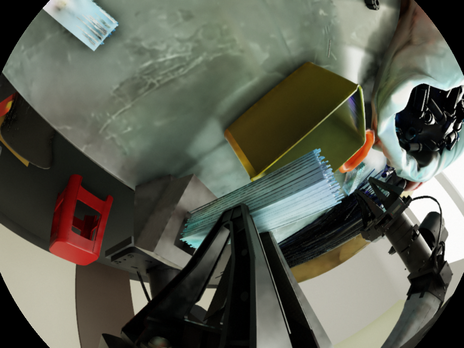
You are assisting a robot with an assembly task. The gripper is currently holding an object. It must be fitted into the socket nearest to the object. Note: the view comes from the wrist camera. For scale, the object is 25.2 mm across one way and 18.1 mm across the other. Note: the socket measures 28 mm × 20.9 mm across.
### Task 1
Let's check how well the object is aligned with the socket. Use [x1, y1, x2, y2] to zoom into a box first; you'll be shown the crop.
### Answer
[140, 70, 350, 280]
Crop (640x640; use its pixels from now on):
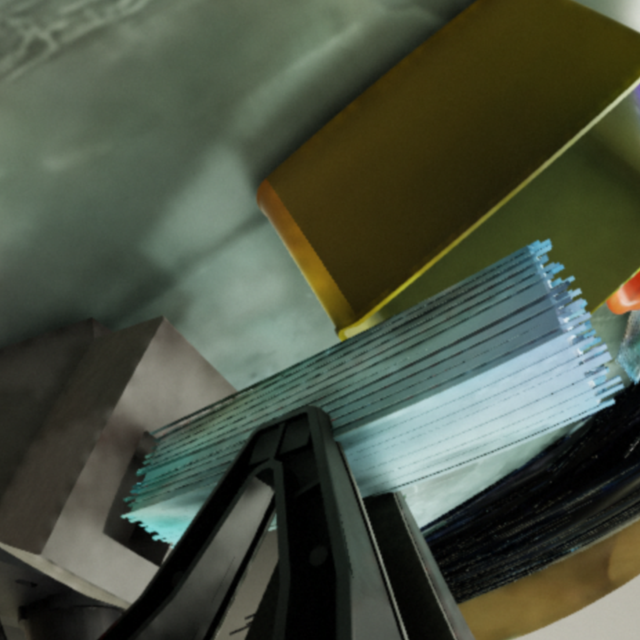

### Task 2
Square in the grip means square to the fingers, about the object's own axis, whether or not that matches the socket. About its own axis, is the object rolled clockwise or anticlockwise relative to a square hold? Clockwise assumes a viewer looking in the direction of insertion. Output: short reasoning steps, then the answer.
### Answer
Across its leading end, its midline runs from (132, 470) to (187, 512)
Square in the fingers, that would run from (131, 473) to (188, 508)
So it's rolled about 6° clockwise
Final answer: clockwise

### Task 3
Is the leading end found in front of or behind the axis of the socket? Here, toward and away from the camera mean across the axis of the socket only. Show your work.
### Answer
Leading end at (160, 492), socket at (152, 499)
Gap along the axis ≈ 4.1 mm
Pushed straight in, it lands at (149, 491)
Its miss has a component of 2.6 px toward the viewer
Scale that way ≈ 3.2 px/mm
Offset = 2.6 / 3.2 = 0.8 mm
Final answer: in front

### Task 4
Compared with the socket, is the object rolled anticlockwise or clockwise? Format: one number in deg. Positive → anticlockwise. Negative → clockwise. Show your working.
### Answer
Across its leading end, its midline runs from (132, 470) to (187, 512)
Matched to the socket, that would run from (131, 473) to (188, 509)
So it's rolled about 5° clockwise
Final answer: -5

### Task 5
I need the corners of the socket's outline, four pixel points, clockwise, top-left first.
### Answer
(145, 429), (199, 472), (160, 568), (97, 530)

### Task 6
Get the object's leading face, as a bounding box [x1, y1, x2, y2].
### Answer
[118, 432, 192, 553]

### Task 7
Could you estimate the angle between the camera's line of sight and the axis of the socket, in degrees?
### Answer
39 degrees

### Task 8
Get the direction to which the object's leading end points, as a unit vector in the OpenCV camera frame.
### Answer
[-0.75, 0.44, 0.49]

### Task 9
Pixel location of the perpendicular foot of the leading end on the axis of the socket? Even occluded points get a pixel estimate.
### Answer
(162, 500)
